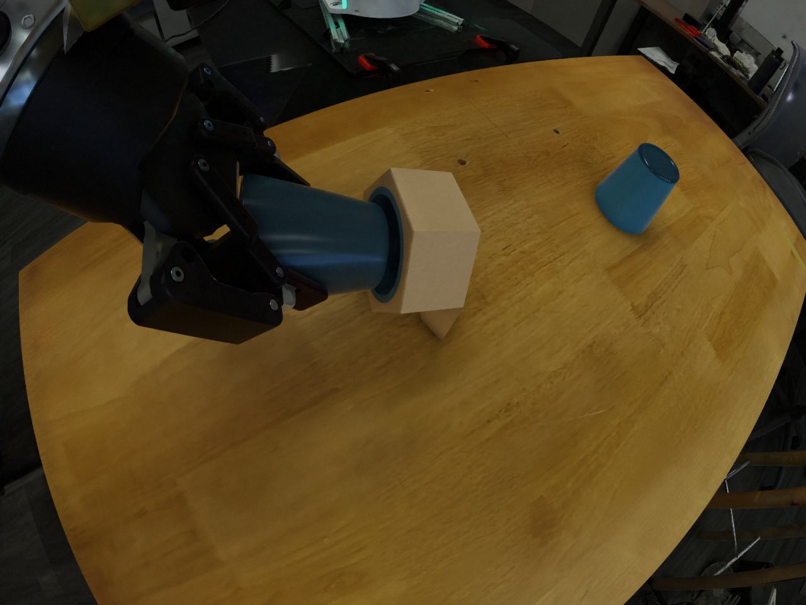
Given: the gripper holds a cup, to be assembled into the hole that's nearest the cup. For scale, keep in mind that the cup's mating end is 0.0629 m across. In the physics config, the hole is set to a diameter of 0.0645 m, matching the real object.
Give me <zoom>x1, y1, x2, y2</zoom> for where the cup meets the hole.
<zoom>240, 140, 460, 360</zoom>
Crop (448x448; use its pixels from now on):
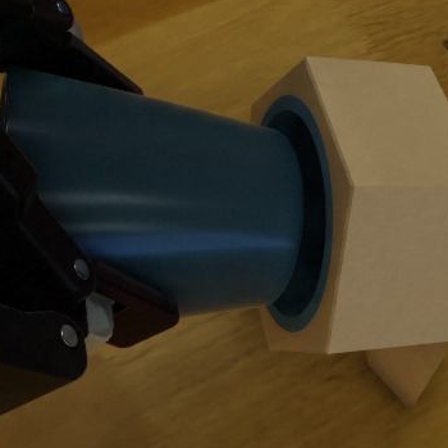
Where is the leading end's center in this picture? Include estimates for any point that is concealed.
(268, 218)
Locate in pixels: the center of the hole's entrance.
(284, 213)
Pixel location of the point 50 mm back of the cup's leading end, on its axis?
(109, 209)
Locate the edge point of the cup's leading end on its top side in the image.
(273, 131)
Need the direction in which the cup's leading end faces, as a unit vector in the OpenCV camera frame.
[0.89, 0.00, 0.46]
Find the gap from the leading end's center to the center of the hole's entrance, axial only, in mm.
4.9 mm
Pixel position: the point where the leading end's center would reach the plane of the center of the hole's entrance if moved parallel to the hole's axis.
(283, 217)
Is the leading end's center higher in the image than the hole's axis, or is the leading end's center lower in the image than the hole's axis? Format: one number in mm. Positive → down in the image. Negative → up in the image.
+1.2
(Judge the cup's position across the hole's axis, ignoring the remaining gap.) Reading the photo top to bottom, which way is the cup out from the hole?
Toward the bottom
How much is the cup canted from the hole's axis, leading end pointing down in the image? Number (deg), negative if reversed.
+5
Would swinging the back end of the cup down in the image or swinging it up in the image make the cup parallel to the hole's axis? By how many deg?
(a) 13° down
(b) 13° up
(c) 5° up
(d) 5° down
d
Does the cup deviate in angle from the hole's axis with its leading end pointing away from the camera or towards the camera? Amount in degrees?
away, 3°
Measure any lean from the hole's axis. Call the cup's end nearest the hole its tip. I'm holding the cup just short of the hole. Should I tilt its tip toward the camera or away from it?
Toward the camera.
